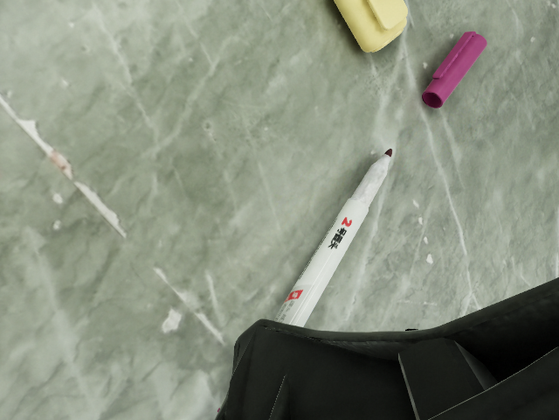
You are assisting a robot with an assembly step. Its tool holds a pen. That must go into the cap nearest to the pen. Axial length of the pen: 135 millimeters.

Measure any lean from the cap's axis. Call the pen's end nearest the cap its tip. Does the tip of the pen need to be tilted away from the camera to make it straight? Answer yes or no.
no
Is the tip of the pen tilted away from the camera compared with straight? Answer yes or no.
yes
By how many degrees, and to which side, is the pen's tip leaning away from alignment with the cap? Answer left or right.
5 degrees, left
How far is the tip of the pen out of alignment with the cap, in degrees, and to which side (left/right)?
5 degrees, left
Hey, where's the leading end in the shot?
[391, 149]
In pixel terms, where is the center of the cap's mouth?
[431, 100]
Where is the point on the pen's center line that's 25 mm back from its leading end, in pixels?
[368, 188]
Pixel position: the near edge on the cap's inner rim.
[435, 94]
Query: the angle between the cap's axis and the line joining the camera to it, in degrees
54
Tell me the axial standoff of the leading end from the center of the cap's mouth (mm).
32.8
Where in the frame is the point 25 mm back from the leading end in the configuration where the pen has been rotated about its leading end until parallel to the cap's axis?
[360, 190]
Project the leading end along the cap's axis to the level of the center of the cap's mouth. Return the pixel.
[428, 98]
